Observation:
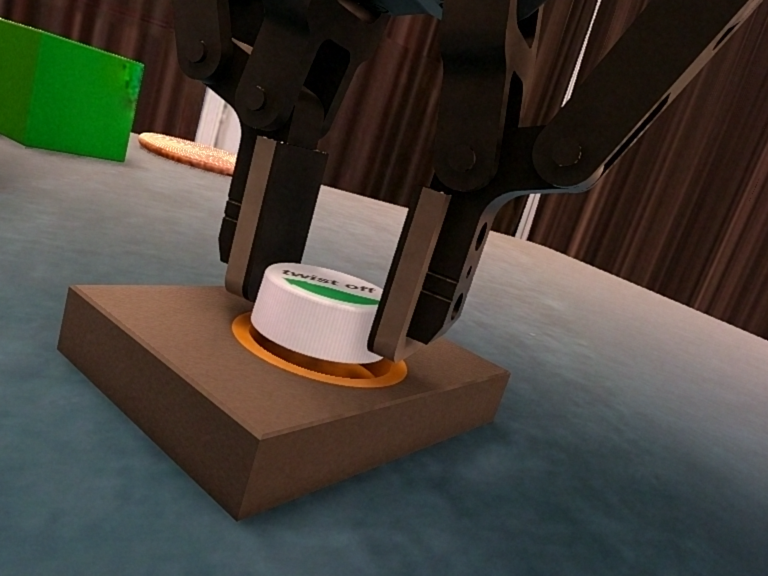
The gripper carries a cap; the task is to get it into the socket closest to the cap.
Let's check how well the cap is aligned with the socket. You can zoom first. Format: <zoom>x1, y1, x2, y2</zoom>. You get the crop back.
<zoom>200, 200, 470, 470</zoom>
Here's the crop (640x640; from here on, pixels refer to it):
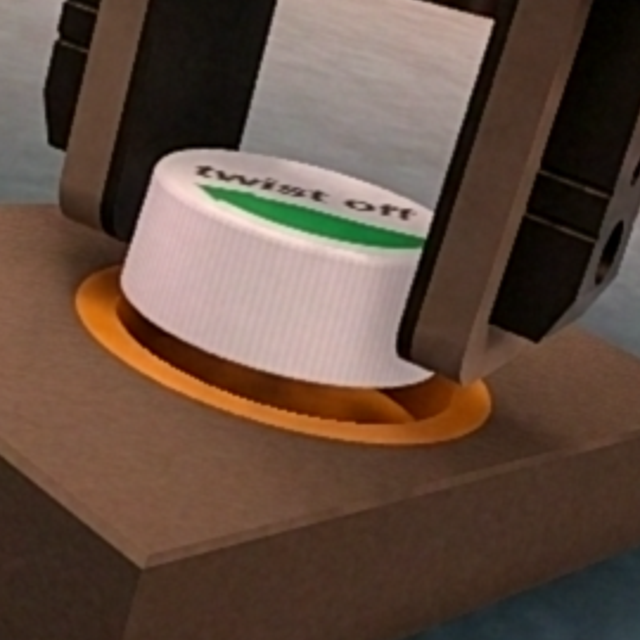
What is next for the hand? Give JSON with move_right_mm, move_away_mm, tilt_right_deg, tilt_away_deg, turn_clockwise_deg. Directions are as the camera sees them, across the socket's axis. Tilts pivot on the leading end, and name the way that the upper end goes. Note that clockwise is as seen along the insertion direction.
{"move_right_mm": 1.2, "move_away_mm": 1.7, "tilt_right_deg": 1, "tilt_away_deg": 0, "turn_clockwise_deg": 0}
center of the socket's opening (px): (288, 342)
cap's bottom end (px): (284, 316)
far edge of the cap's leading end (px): (298, 271)
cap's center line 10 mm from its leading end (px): (310, 223)
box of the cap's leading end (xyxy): [121, 254, 440, 388]
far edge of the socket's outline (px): (302, 292)
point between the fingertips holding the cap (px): (311, 224)
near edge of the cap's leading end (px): (266, 372)
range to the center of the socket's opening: 14.6 cm
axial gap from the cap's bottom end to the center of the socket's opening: 3.2 mm
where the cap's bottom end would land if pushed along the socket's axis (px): (275, 345)
